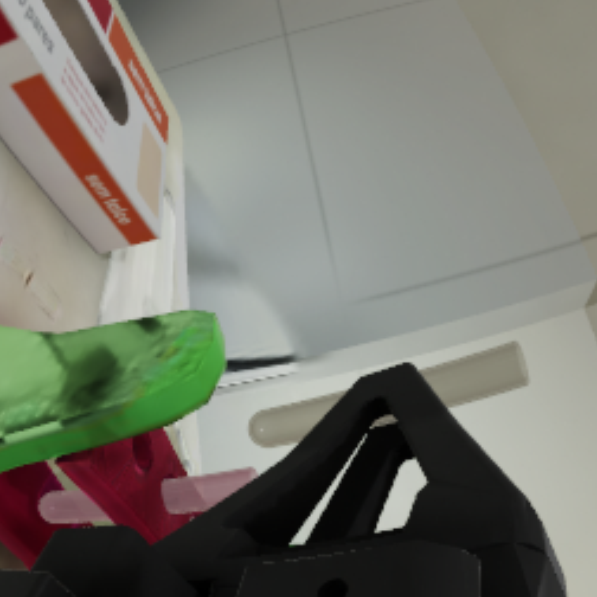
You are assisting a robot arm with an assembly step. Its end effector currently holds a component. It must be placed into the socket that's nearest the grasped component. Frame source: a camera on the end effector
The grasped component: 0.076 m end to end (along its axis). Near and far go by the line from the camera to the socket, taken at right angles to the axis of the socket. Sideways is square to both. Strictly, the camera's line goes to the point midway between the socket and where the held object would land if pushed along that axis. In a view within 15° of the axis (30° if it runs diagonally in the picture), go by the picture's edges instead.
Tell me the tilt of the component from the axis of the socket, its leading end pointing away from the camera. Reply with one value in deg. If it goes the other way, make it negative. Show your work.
If it were straight, the component would be seen about 75° from end-on
It's seen about 56° from end-on
Its rear end leans 75 - 56 = 19° towards the camera, so its leading end points away from the camera
Final answer: 19
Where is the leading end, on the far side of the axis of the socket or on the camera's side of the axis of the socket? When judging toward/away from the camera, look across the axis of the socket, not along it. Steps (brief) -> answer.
Leading end at (251, 431), socket at (143, 447)
Gap along the axis ≈ 31.3 mm
Pushed straight in, it lands at (150, 447)
Its miss has a component of 6.9 px away from the camera
Scale that way ≈ 1.45 px/mm
Offset = 6.9 / 1.45 = 4.8 mm
Final answer: far side
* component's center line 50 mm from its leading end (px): (420, 392)
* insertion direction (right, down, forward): [-0.96, 0.25, 0.09]
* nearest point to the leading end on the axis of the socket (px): (247, 432)
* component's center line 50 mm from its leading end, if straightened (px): (429, 393)
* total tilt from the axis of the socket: 19 deg
